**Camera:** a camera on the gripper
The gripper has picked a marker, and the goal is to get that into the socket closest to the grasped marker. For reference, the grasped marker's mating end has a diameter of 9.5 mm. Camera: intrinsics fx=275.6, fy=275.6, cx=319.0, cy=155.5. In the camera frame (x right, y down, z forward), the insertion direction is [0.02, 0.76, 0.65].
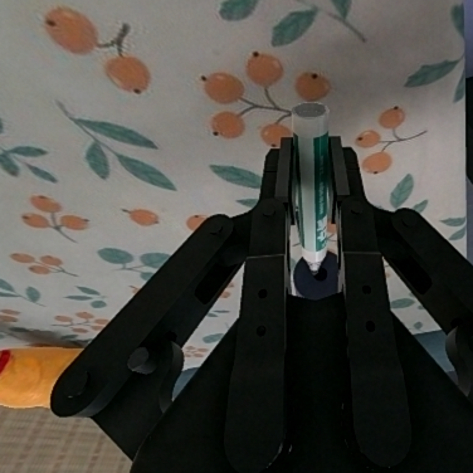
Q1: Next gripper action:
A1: Tilt the marker's tail end 4° nearer to the camera, pivoting on its leading end. Shift the marker 4.1 mm to the right. Then slide it straight in.

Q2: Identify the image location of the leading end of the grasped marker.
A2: [314, 273]

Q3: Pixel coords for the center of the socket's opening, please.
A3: [320, 274]

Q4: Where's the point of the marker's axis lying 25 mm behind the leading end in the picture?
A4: [314, 252]

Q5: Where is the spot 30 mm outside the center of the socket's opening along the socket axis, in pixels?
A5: [319, 251]

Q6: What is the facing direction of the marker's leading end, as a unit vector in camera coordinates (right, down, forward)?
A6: [0.01, 0.80, 0.59]

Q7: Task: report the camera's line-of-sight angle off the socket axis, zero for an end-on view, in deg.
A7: 27

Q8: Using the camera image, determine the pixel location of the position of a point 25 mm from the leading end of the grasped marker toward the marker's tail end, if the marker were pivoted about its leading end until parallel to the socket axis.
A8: [313, 254]

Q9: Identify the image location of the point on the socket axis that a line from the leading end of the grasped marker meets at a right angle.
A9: [320, 273]
